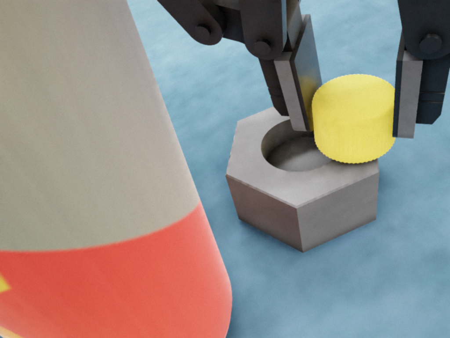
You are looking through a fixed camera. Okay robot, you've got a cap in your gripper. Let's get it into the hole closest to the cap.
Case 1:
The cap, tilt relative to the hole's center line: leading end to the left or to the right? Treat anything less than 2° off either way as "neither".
neither

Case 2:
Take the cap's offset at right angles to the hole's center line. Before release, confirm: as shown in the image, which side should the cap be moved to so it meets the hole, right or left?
Left

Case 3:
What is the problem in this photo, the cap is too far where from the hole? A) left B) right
B

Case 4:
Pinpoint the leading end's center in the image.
[353, 135]

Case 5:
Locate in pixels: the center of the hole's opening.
[300, 142]

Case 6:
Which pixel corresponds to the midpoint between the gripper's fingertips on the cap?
[354, 103]

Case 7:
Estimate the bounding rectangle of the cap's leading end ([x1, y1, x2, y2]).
[314, 110, 395, 164]

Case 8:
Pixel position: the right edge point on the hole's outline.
[341, 140]

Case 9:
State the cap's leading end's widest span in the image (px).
81 px

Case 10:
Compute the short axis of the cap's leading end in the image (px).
53 px

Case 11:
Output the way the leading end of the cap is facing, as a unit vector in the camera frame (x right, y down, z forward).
[0.22, 0.67, 0.71]

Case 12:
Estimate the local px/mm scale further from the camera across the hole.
1.7

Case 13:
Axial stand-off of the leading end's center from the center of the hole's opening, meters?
0.0010 m

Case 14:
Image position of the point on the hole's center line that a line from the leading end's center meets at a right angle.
[300, 140]

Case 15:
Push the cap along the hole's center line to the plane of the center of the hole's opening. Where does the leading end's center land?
[353, 137]

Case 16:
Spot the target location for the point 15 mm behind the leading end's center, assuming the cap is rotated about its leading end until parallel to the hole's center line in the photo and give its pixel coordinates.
[354, 104]
